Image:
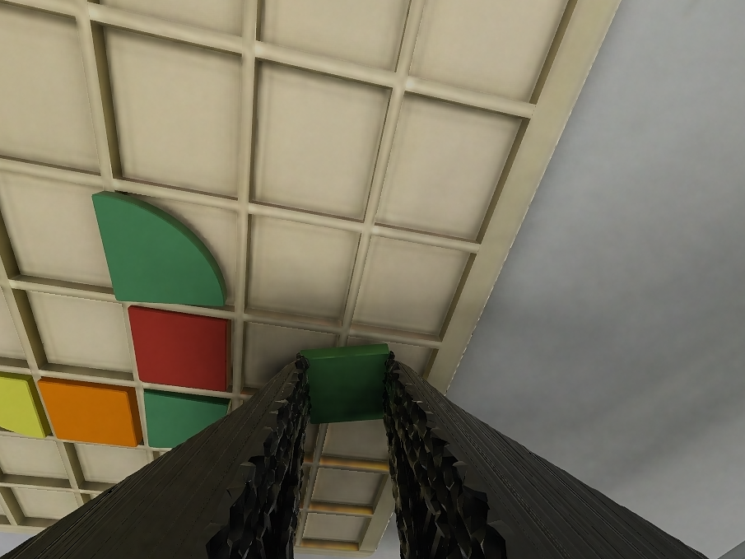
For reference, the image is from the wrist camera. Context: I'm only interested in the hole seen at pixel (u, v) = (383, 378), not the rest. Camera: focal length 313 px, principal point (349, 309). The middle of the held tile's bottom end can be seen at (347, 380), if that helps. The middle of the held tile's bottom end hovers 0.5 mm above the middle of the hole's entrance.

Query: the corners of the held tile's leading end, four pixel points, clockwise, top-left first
(299, 349), (388, 342), (389, 407), (311, 413)

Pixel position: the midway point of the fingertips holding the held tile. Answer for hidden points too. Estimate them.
(346, 374)

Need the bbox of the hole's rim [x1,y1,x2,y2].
[332, 335, 439, 415]

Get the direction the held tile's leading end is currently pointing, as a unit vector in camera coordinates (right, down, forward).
[-0.02, -0.47, 0.88]

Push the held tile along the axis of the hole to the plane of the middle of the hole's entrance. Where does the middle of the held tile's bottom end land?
(347, 379)

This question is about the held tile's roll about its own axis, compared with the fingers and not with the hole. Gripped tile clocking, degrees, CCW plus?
+5.8°

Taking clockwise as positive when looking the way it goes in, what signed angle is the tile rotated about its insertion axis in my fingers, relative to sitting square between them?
-5.8°

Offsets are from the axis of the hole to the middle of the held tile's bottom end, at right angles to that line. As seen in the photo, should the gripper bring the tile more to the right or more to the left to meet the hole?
It should bring it more to the right.

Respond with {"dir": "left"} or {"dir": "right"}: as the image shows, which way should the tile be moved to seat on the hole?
{"dir": "right"}

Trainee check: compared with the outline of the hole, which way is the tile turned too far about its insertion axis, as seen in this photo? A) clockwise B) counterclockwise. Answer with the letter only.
B

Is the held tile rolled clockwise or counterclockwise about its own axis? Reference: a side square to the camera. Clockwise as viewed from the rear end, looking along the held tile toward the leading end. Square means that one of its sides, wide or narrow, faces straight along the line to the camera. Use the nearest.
Counterclockwise
